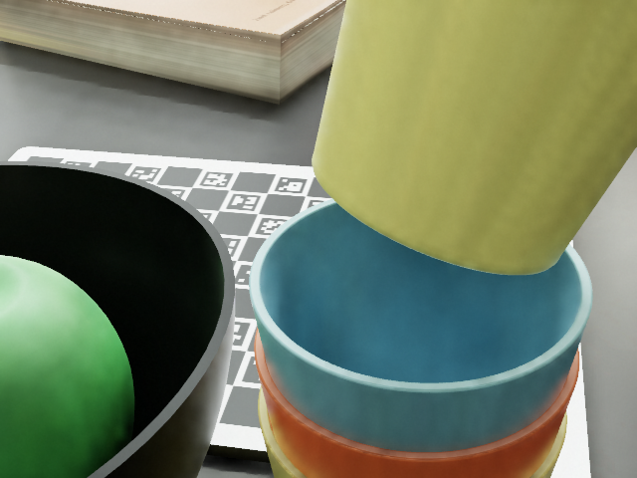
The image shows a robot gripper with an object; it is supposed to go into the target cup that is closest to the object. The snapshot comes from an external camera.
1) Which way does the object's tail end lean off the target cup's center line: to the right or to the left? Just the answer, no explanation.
Right

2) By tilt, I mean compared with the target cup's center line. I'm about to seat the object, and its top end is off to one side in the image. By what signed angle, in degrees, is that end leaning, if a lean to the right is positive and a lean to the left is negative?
19.1°

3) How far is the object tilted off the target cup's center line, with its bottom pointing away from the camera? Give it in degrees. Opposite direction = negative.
-11.8

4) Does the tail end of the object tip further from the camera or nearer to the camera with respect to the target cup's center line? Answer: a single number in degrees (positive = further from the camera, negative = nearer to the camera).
+11.8

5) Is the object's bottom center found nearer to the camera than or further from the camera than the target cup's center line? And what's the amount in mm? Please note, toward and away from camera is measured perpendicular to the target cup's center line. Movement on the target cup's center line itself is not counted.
Further, 1.9 mm
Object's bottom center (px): (432, 209)
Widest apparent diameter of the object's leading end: 262 px
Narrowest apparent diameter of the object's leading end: 85 px
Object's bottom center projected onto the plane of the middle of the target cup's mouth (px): (429, 268)
